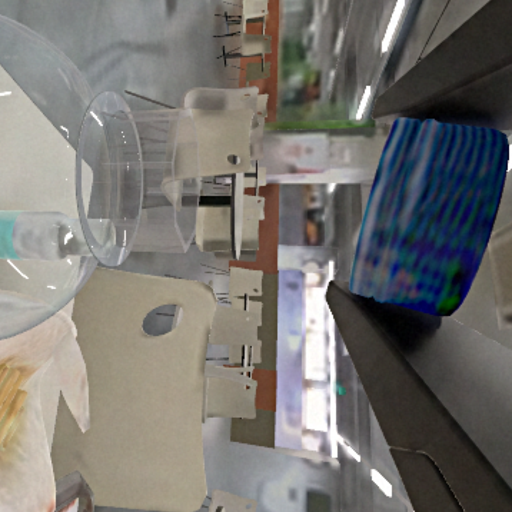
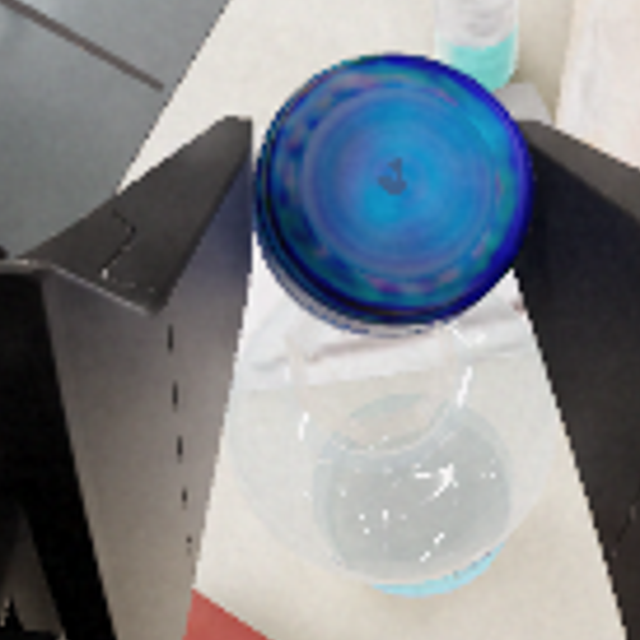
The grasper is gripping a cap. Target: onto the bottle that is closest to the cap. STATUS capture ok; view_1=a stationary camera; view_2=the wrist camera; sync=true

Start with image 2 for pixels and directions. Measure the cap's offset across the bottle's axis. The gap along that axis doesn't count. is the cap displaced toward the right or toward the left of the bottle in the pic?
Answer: toward the right
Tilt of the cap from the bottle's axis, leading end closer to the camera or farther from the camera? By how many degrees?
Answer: Farther, 17 degrees
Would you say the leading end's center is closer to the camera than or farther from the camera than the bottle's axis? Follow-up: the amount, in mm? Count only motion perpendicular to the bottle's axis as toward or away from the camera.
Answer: Farther, 5.9 mm
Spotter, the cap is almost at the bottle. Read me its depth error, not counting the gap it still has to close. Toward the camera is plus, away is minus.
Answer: -5.9 mm
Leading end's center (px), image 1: [373, 206]
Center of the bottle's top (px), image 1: [188, 180]
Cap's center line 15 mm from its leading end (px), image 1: [472, 227]
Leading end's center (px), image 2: [382, 210]
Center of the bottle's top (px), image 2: [369, 346]
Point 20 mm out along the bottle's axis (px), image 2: [354, 301]
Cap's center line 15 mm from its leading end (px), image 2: [399, 181]
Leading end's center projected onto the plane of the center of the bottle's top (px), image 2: [399, 303]
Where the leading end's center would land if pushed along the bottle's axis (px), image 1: [194, 205]
